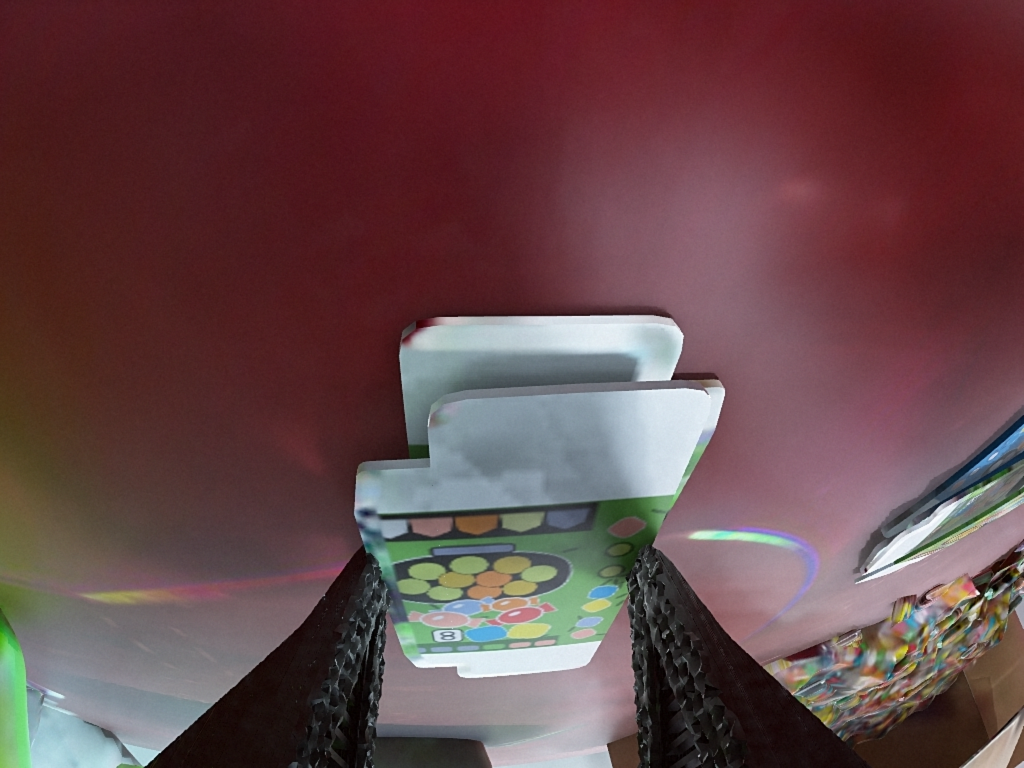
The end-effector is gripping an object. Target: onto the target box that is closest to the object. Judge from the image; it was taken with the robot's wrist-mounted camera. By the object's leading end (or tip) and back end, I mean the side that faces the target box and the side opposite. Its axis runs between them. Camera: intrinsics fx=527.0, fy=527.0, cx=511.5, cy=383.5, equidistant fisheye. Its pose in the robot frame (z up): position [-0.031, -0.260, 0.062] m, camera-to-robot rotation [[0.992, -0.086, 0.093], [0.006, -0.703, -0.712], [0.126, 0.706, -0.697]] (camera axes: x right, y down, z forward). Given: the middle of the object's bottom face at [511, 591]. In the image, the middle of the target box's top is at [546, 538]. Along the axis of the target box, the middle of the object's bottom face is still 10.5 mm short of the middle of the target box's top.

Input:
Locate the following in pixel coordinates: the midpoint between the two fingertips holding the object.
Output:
[513, 556]
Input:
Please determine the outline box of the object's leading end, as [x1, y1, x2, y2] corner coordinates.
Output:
[356, 382, 699, 671]
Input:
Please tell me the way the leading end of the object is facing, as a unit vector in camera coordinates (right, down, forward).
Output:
[-0.12, -0.66, 0.74]
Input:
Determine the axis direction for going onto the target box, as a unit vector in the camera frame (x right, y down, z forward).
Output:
[-0.13, -0.71, 0.70]
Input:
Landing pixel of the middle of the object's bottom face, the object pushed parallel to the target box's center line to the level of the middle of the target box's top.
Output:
[506, 554]
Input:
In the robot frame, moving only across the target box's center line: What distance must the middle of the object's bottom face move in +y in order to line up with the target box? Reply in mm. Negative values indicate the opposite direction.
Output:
6.1
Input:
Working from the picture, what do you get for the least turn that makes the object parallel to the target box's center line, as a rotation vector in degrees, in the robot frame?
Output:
[3, 1, 0]
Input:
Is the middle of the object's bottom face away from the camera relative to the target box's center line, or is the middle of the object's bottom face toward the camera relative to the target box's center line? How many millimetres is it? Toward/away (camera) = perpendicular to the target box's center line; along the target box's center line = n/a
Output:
Away, 5.0 mm
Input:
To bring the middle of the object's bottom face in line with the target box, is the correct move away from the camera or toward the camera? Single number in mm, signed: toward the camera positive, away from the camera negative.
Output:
5.0
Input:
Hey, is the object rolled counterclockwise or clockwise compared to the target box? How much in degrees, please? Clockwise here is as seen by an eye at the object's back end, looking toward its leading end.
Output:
Counterclockwise, 1°
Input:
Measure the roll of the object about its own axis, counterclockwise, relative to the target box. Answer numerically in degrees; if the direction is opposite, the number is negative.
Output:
1
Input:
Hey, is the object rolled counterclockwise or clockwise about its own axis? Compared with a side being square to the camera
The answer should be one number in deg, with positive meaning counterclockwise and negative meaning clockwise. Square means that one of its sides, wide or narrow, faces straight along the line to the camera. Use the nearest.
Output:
-6
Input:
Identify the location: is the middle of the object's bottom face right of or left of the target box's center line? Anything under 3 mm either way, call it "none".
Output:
Left
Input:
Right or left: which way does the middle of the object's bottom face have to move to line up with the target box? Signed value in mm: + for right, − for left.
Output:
10.6
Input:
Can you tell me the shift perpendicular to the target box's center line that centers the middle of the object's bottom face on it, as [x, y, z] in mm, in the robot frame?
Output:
[10.0, 6.1, 0.0]
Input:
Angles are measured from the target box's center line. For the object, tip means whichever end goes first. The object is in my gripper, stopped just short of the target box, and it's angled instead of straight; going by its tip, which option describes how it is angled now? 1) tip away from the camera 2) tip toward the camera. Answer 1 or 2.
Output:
1
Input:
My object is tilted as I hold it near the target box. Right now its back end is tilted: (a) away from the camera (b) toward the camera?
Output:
b
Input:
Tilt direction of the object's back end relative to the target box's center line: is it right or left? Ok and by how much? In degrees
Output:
0°
